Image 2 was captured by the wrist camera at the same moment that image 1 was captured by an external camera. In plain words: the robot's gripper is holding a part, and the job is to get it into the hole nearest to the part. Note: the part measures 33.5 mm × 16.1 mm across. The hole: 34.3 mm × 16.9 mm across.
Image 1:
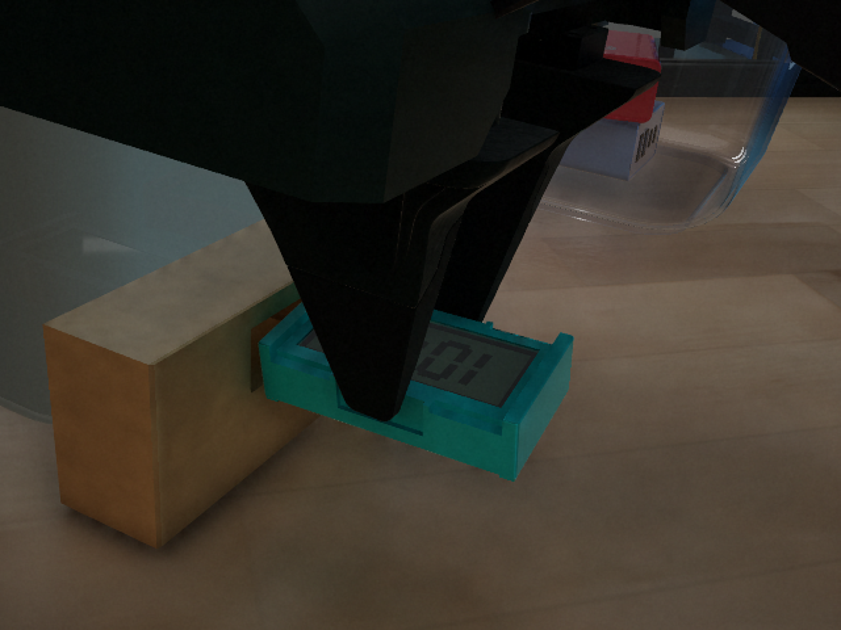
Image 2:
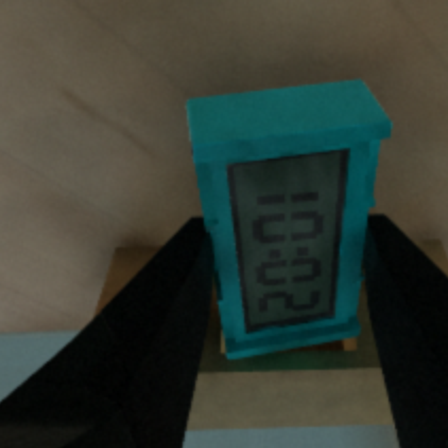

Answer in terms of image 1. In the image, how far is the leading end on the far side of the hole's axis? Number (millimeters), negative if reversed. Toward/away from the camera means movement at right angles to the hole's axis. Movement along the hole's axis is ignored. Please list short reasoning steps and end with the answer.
Image 1: leading end at (300, 332), hole at (293, 333)
Image 2: leading end at (288, 322), hole at (287, 324)
Let g be the gap along the axis, d the offset away from image 1's camera, and s the offset downward in image 1
s ≈ -0.7 mm
In image 1 it looks 1.4 mm out along the axis: 0.87 g + 0.49 d = 1.4
In image 2 it looks 0.1 mm across the axis (right is positive): -0.86 d + 0.5 s = 0.1
Solving: g = 1.9 mm, d = -0.5 mm
So: -0.5

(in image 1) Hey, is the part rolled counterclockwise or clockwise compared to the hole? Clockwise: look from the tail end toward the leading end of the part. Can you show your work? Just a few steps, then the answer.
Across its leading end, its midline runs from (297, 304) to (303, 359)
Matched to the hole, that would run from (300, 302) to (300, 361)
So it's rolled about 10° counterclockwise
So: counterclockwise

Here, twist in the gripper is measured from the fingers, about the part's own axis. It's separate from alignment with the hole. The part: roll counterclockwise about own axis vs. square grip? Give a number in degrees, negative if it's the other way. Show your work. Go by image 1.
Across its leading end, its midline runs from (297, 304) to (303, 359)
Square in the fingers, that would run from (301, 301) to (299, 362)
So it's rolled about 12° counterclockwise
So: 12

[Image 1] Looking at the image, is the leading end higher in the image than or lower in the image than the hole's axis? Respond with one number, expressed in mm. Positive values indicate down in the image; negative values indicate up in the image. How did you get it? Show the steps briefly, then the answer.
Leading end at (300, 332), hole at (293, 333)
Gap along the axis ≈ 1.9 mm
Pushed straight in, it lands at (293, 330)
Its miss has a component of 2.8 px up in the image
Scale that way ≈ 4.17 px/mm
Offset = 2.8 / 4.17 = 0.7 mm
So: -0.7

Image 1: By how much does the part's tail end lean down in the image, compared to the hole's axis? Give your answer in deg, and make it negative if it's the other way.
-2
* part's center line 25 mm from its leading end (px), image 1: (392, 360)
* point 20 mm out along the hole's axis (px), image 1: (365, 357)
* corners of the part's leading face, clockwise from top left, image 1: (256, 342), (334, 270), (338, 323), (263, 399)
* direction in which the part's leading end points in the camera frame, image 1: [-0.89, -0.25, 0.38]
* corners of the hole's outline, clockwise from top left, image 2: (224, 301), (348, 298), (357, 349), (220, 353)
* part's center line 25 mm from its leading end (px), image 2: (287, 256)
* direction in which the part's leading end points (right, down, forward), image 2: [0.02, 0.73, 0.68]
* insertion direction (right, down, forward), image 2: [0.01, 0.75, 0.66]
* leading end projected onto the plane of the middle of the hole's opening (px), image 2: (288, 327)
